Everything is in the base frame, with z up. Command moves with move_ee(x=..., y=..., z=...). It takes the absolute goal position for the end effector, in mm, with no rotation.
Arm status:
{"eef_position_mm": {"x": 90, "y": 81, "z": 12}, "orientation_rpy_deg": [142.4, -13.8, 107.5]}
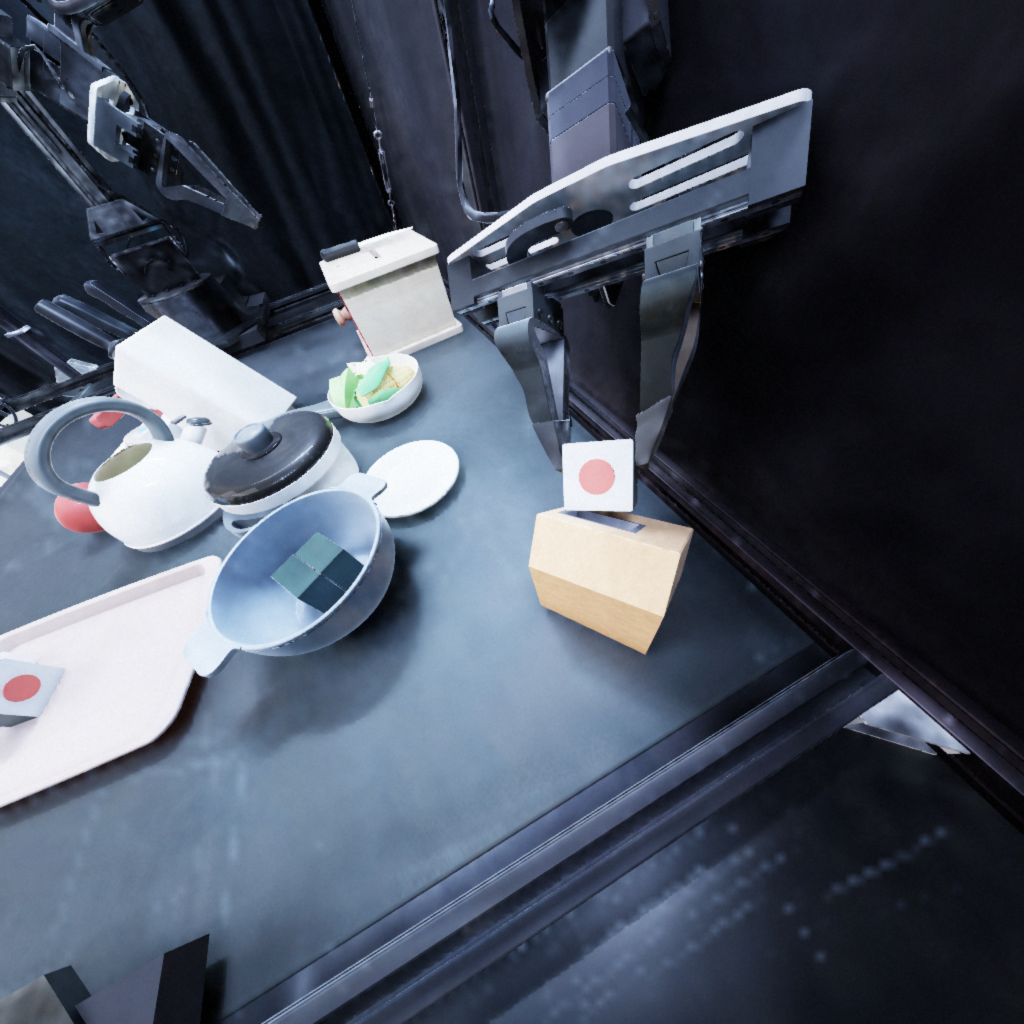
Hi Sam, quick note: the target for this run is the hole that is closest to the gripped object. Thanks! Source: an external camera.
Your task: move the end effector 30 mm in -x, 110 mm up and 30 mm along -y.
move_ee(x=60, y=51, z=122)
